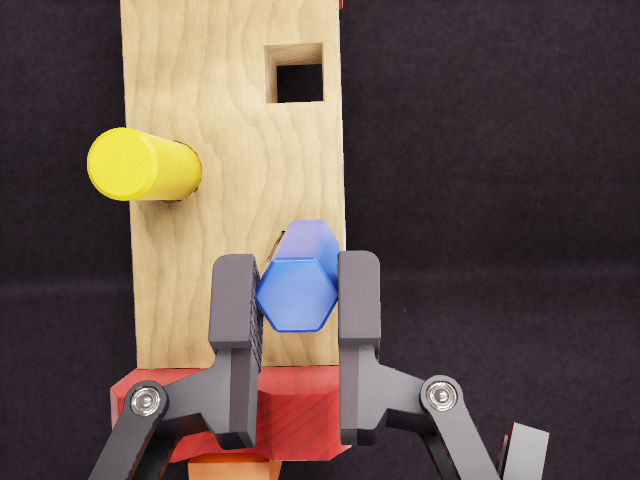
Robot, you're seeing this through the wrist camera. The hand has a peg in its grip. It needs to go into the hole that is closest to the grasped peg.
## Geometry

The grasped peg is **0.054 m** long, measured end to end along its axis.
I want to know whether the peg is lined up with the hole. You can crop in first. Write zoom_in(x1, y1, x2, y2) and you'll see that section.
zoom_in(240, 200, 390, 350)
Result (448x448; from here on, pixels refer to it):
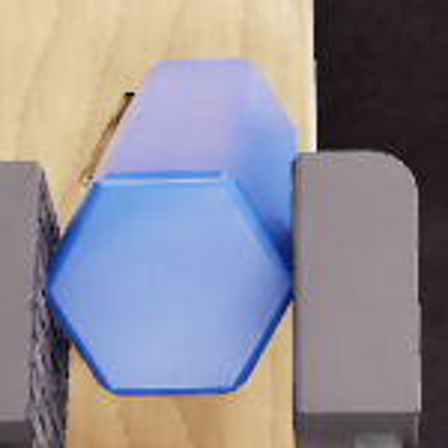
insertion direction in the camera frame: [0.05, -0.06, 1.00]
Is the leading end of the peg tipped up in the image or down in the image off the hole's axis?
up
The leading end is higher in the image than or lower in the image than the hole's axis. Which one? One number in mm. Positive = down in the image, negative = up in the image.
-3.7
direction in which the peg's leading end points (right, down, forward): [0.03, -0.16, 0.99]
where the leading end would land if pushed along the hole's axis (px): (207, 139)
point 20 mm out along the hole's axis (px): (161, 201)
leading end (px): (205, 140)
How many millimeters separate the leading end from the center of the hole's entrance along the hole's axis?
Can't tell exactly when looking along the axis: probably 0 to 18 mm. A look from the side would settle it.
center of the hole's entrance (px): (180, 180)
